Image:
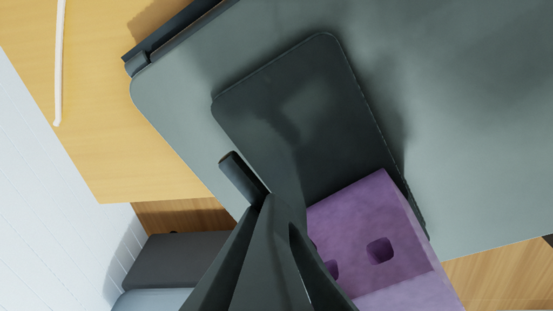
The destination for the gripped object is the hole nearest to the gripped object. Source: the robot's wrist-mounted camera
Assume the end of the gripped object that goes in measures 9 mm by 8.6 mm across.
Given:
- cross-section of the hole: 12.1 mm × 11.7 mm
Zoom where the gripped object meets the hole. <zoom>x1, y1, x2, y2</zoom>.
<zoom>260, 210, 360, 310</zoom>
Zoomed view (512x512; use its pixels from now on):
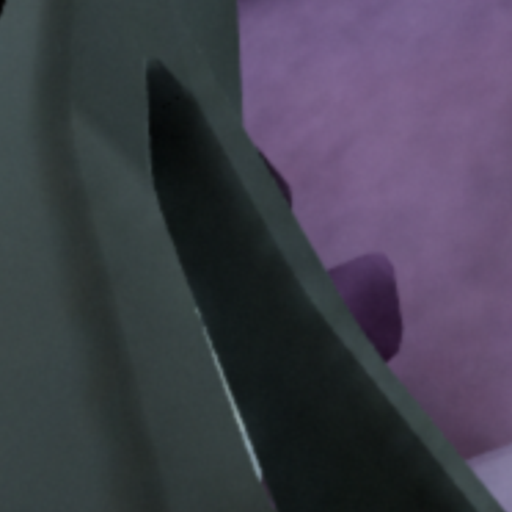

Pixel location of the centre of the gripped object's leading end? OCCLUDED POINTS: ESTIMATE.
(258, 232)

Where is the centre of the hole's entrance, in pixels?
(345, 319)

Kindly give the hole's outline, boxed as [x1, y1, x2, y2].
[292, 253, 402, 390]

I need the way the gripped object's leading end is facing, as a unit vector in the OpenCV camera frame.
[0.61, 0.76, 0.23]

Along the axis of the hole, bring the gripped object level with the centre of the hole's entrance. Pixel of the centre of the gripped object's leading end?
(345, 314)

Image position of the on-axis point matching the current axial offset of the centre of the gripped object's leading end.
(258, 238)

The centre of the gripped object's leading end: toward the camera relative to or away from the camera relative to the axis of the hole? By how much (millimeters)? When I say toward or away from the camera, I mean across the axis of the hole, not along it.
0.4 mm away

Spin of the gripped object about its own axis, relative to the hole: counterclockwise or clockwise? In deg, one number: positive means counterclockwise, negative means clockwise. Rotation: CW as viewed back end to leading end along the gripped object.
+4

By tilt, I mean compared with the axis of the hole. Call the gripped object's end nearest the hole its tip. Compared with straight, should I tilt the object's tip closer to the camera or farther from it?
Farther from the camera.

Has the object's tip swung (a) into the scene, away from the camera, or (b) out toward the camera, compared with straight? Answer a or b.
b

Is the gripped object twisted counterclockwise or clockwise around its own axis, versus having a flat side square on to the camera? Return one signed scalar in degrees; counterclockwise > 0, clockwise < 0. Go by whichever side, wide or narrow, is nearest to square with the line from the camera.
-27
